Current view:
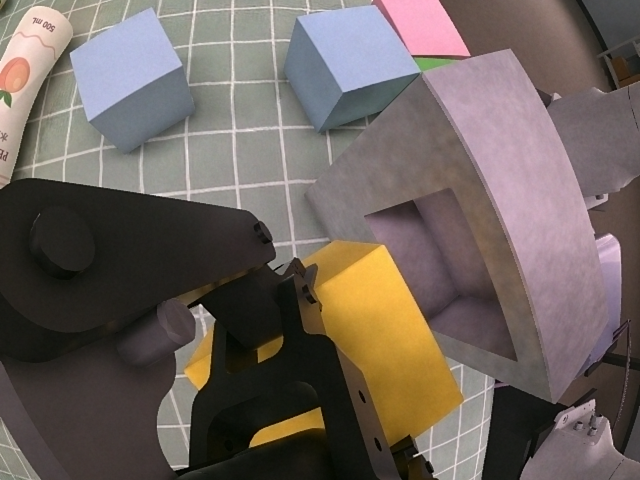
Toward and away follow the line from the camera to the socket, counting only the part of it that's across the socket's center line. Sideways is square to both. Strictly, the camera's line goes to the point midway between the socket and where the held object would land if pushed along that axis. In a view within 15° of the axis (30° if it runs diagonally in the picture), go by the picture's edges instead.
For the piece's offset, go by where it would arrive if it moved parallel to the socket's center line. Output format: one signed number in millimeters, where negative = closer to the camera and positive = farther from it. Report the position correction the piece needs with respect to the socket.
-7
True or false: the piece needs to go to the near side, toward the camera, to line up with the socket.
True
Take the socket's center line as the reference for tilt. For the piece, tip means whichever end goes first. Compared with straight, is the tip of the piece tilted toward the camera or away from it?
The tip is tilted 6° toward the camera.
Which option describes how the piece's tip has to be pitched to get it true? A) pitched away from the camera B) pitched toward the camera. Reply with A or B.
A
